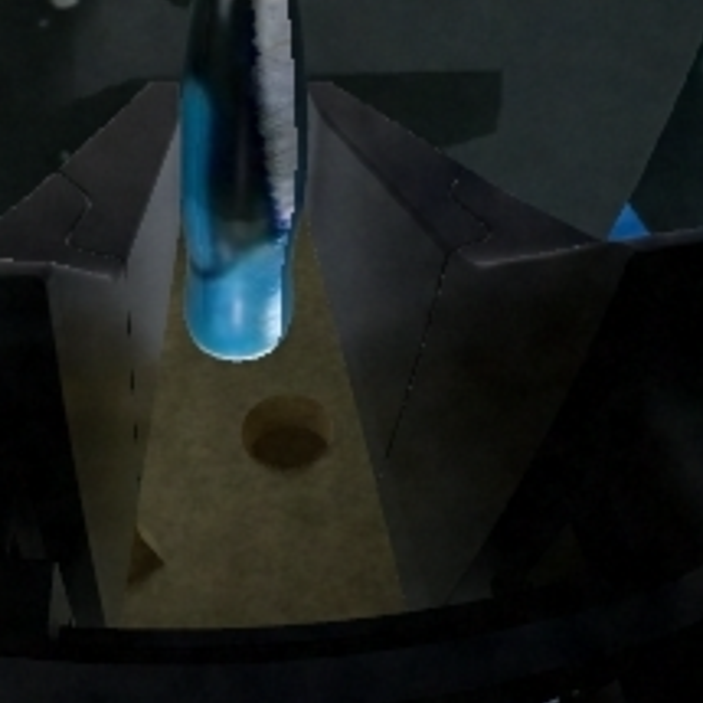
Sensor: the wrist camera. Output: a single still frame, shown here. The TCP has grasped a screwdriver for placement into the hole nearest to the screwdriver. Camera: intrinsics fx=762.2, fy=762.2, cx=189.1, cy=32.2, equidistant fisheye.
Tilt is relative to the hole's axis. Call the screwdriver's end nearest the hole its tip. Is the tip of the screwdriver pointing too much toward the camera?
Yes
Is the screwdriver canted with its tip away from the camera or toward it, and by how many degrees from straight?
Tip toward the camera, 12.2°
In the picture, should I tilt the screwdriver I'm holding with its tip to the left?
No
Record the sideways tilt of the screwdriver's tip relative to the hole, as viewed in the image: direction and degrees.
Left, 7.5°
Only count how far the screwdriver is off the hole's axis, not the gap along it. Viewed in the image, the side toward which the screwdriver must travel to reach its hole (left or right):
Right
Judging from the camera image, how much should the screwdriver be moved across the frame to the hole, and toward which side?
6.9 mm toward the right
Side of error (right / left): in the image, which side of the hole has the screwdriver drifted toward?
Left
